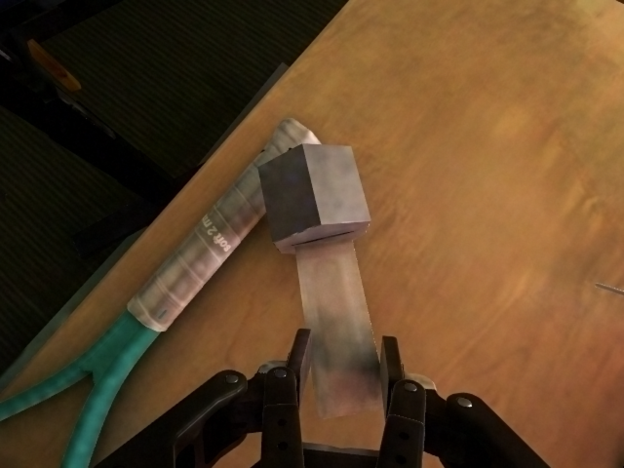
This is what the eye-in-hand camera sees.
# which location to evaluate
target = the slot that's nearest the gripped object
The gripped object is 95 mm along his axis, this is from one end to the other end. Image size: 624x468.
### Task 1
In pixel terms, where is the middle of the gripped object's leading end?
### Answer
[323, 242]

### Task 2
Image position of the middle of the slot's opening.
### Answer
[322, 238]

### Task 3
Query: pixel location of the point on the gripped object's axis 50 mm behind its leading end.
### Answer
[337, 322]

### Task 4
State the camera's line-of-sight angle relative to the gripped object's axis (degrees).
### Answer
63 degrees

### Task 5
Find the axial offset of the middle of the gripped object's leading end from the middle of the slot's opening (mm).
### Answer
2.5 mm

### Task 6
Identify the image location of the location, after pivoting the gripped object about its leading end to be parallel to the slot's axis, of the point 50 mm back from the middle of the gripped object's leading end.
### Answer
[342, 324]

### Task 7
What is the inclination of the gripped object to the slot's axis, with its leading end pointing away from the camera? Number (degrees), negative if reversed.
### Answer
+15

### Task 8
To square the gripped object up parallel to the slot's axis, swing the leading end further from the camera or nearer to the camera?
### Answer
Nearer

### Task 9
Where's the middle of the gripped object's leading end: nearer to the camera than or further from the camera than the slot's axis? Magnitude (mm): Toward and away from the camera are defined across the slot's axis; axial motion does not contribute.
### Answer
Hard to tell from this view: probably between 4.0 mm nearer and 8.0 mm further. A closer look or another angle would help.

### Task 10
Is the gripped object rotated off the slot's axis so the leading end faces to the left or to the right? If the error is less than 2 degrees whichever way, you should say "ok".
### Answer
Right

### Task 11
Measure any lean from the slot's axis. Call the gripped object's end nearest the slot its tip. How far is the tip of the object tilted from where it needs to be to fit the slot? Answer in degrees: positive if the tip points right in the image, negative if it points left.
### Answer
+3°
